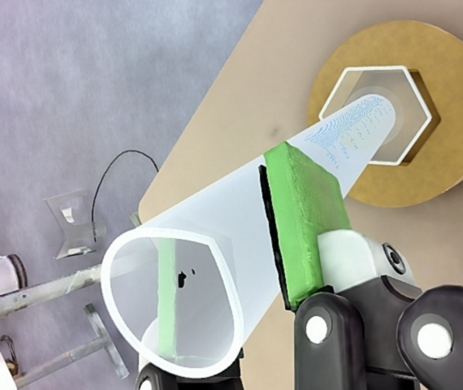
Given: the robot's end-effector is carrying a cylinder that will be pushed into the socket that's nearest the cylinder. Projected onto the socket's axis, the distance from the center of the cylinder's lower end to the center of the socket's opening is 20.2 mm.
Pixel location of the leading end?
[372, 116]
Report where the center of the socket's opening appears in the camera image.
[385, 117]
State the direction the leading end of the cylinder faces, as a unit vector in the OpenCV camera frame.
[0.40, -0.32, 0.86]
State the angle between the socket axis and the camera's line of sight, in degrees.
21 deg
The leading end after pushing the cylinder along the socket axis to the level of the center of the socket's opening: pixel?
[383, 116]
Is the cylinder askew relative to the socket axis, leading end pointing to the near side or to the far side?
Far side
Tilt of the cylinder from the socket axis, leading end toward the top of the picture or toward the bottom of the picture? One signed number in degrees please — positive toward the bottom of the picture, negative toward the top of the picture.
-9
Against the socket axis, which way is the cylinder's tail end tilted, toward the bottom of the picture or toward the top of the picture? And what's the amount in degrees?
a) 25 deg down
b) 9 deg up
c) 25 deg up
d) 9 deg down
d
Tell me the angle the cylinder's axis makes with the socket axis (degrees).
16 deg
